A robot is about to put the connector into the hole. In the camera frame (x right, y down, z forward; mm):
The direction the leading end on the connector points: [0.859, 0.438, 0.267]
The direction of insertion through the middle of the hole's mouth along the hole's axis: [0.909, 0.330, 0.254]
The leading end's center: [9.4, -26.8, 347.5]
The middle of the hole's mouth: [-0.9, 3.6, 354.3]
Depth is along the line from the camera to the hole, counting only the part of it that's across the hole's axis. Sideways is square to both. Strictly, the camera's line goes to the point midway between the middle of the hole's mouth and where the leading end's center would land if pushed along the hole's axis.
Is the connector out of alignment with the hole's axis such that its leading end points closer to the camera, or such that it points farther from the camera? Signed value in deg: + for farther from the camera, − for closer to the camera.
1
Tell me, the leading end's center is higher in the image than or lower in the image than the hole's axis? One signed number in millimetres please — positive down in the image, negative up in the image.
-32.3
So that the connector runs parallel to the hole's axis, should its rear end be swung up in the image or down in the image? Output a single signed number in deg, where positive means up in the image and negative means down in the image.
-7
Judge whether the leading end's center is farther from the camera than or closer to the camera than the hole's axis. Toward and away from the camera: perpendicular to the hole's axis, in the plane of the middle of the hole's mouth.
closer
